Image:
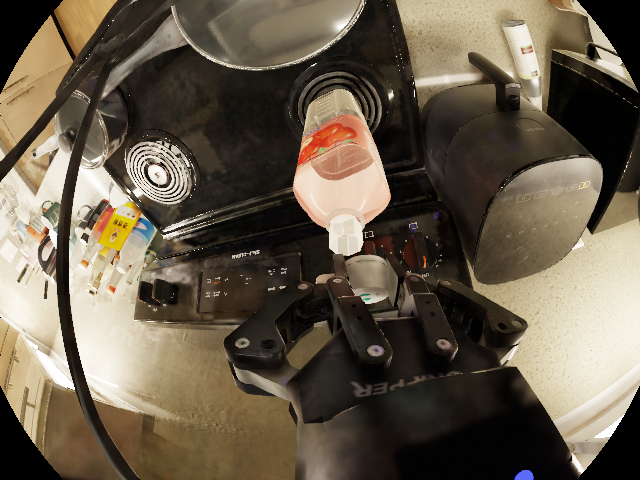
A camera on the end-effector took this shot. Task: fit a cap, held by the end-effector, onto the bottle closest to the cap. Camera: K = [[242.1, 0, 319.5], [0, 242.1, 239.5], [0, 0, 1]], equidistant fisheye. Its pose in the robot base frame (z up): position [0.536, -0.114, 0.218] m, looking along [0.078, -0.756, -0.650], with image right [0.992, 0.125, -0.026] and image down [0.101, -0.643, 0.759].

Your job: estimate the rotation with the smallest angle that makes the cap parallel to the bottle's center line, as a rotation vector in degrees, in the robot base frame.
[-5, -2, 0]
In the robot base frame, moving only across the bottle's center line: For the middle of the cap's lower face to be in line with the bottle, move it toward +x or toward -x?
-x
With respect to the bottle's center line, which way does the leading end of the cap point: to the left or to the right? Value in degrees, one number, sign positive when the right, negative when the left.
-1
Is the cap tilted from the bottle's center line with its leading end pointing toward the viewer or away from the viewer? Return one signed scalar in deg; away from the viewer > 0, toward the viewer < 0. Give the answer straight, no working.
-6
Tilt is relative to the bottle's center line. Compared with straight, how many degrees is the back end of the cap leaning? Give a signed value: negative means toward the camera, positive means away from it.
+6°
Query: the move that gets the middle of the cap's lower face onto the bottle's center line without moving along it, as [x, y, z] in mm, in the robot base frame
[-11.6, -3.7, 0.0]
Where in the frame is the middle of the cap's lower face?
(364,266)
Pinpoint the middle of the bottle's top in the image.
(345,245)
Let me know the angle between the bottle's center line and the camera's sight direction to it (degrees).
51°
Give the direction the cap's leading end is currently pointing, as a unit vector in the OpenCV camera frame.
[0.00, -0.82, 0.58]
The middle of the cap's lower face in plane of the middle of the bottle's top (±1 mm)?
No
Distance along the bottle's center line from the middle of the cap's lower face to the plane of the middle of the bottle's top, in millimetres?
20.1 mm
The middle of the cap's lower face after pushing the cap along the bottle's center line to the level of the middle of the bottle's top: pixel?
(361,243)
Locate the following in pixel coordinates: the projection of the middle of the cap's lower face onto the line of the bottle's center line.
(346,267)
